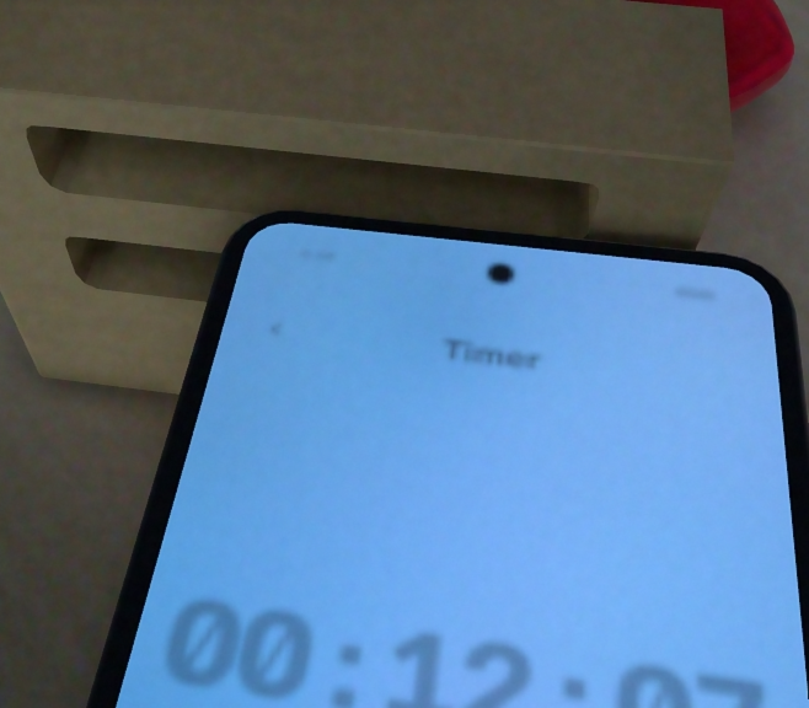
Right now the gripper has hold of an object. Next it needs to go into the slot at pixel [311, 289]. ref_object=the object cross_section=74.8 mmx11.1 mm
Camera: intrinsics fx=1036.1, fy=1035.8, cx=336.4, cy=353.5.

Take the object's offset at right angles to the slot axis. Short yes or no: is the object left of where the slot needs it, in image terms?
No
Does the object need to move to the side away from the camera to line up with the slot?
Yes
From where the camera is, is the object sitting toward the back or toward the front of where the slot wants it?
front
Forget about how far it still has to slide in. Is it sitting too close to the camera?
Yes
